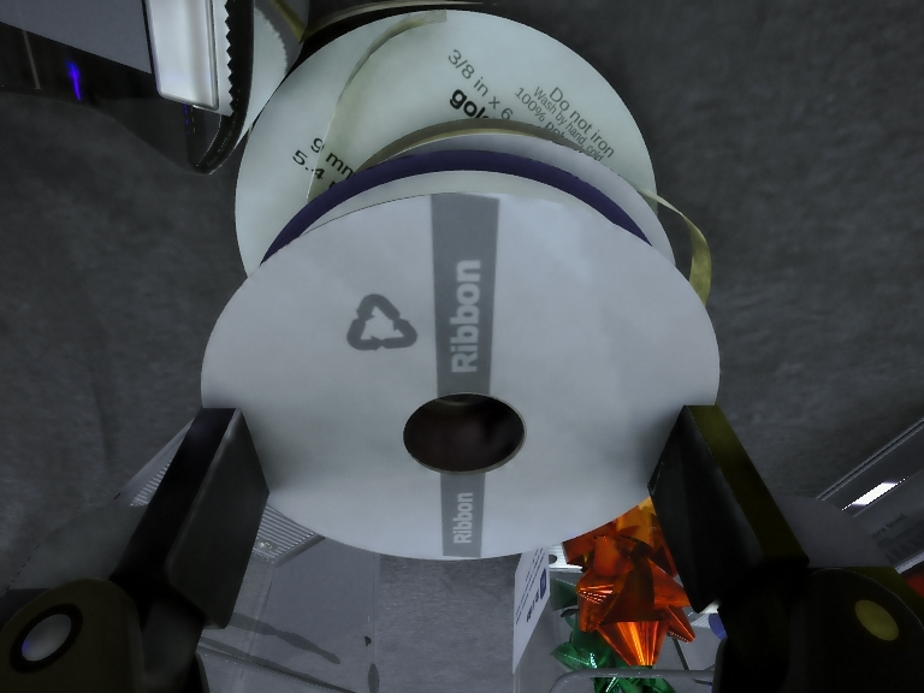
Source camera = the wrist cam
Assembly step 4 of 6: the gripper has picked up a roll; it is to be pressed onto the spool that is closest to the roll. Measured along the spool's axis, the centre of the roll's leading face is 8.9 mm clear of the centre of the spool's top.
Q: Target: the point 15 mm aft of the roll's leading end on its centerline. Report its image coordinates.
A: (464, 419)
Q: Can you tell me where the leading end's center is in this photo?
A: (461, 365)
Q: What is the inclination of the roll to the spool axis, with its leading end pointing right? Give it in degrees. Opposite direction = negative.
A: -1
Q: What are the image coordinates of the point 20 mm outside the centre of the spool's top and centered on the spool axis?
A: (490, 401)
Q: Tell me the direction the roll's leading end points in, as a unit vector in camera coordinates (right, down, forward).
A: [-0.04, -0.61, 0.79]
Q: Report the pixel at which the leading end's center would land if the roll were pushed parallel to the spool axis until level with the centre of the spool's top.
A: (460, 339)
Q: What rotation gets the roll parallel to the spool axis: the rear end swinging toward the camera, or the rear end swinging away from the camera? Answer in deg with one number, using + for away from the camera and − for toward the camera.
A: -1
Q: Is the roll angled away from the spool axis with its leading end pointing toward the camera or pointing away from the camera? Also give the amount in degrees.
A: toward, 1°
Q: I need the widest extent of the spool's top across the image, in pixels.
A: 388 px
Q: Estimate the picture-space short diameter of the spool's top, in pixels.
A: 322 px
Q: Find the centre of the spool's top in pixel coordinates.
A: (484, 338)
